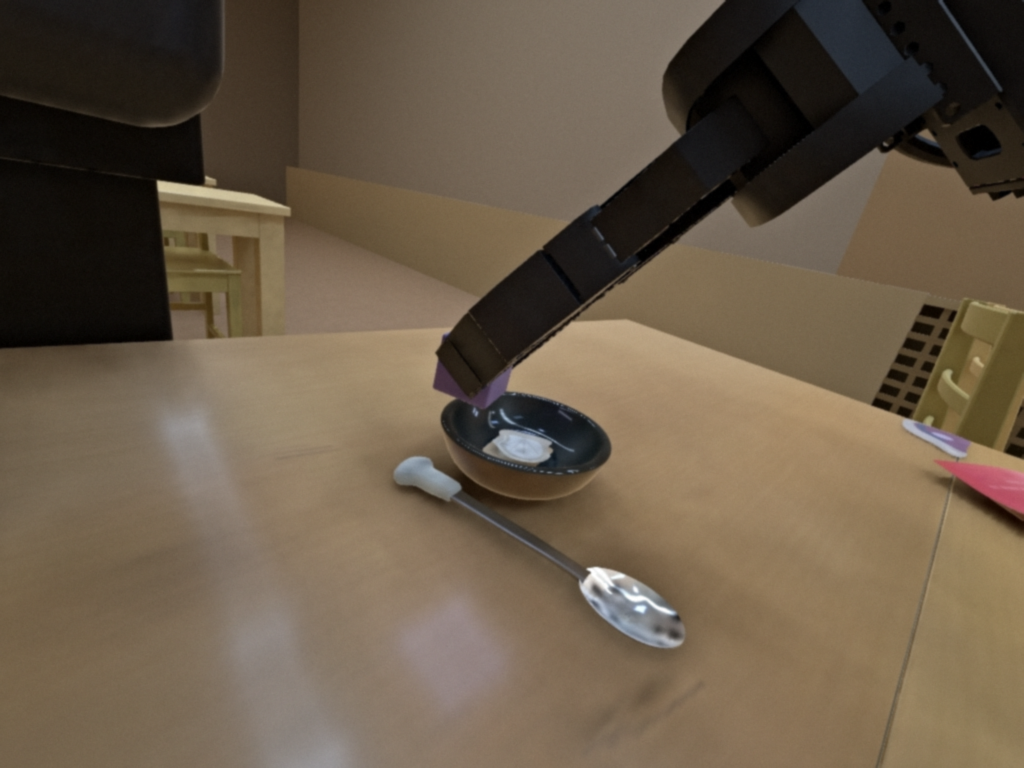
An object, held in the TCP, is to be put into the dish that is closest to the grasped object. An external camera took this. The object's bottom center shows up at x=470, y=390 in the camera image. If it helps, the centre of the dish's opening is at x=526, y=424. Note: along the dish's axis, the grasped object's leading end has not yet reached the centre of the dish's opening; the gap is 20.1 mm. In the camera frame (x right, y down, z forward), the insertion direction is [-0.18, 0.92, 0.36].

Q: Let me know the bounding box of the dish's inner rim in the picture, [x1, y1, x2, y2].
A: [450, 392, 601, 467]
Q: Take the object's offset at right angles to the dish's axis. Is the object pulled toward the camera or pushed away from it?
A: pulled
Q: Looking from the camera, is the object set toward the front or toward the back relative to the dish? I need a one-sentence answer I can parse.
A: It is set toward the front.
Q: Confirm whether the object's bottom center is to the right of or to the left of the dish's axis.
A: Left
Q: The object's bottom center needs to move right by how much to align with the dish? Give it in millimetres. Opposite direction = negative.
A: +33
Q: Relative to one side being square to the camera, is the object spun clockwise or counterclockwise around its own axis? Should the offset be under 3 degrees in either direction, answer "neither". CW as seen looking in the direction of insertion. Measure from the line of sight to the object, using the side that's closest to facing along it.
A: Clockwise
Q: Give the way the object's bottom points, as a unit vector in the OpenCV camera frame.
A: [-0.24, 0.89, 0.39]
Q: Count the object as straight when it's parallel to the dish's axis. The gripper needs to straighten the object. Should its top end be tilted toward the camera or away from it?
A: away
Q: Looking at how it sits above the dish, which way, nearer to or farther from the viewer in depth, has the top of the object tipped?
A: Toward the viewer
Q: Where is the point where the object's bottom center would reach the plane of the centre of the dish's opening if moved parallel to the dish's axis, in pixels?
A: x=464, y=425
